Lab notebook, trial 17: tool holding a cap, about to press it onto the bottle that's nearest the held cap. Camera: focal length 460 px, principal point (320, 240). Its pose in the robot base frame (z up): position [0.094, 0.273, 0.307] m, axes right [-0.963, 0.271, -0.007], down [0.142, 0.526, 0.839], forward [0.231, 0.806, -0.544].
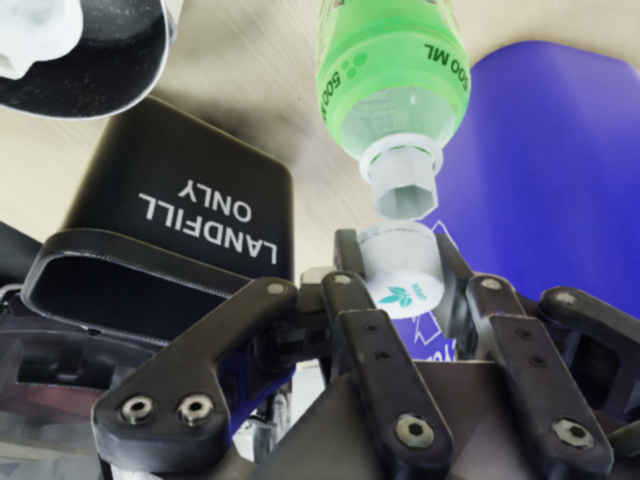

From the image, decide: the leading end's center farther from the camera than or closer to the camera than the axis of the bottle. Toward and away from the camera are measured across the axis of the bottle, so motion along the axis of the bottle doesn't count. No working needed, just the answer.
Farther
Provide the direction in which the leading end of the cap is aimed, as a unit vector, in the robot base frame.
[0.03, 0.10, -0.99]
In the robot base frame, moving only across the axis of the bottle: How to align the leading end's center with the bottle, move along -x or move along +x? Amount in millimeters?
6.0 mm -x
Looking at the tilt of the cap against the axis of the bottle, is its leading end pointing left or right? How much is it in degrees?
1.5 degrees left
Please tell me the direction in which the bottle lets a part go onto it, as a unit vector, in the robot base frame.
[0.00, 0.00, -1.00]
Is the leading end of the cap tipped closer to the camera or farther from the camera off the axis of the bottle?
Farther
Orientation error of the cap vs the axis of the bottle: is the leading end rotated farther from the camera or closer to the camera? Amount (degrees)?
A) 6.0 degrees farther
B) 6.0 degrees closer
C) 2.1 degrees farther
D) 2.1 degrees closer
A
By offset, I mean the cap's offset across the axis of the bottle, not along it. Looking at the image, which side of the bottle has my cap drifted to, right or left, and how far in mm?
Left, 5.9 mm
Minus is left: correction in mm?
5.9 mm
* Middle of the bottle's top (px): (405, 203)
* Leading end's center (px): (393, 246)
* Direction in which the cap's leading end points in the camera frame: [0.00, -0.78, 0.63]
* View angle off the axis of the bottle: 53.2 degrees
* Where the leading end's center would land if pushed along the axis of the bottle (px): (389, 209)
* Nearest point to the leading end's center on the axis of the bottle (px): (409, 241)
